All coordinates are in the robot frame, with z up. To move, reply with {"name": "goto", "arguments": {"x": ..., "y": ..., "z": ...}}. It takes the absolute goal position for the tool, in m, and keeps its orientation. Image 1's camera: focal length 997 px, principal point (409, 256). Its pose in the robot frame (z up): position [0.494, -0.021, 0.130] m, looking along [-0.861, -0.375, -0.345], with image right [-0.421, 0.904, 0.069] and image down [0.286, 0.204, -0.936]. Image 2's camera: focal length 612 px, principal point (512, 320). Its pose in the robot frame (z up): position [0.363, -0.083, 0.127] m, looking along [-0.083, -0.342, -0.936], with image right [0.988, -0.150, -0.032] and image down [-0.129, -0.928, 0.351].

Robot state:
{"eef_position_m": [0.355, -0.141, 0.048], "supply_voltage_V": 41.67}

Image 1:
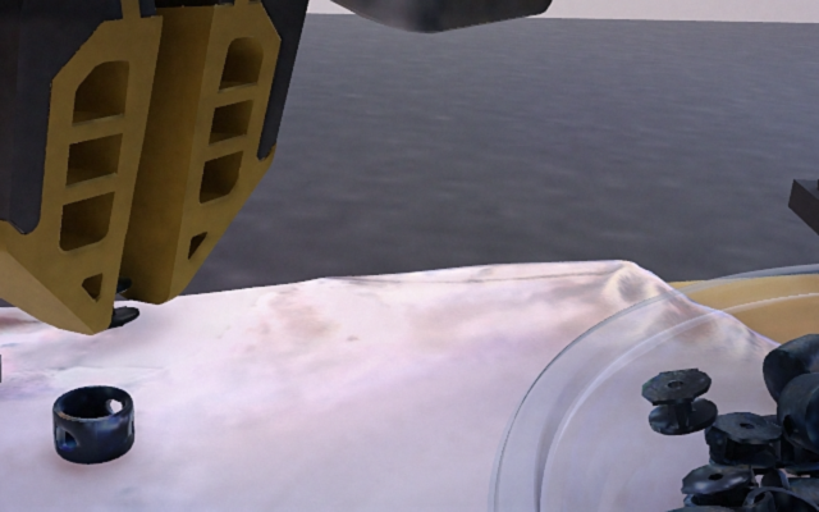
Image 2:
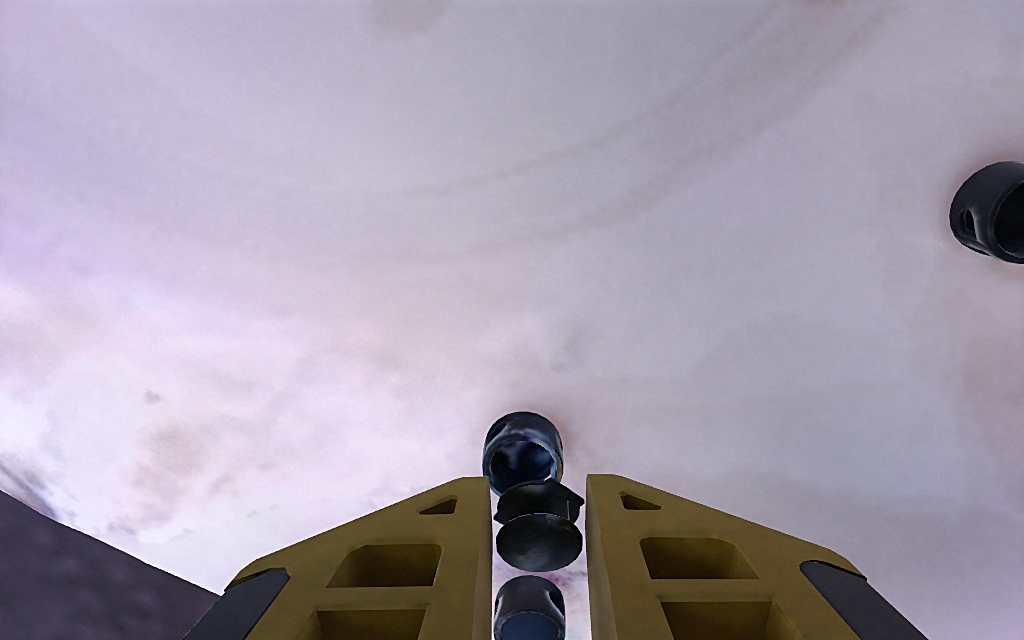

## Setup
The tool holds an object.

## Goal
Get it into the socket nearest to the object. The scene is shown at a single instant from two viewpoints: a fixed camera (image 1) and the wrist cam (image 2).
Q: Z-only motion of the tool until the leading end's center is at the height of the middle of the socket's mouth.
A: {"name": "goto", "arguments": {"x": 0.355, "y": -0.141, "z": 0.026}}

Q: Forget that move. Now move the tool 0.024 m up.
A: {"name": "goto", "arguments": {"x": 0.355, "y": -0.141, "z": 0.072}}
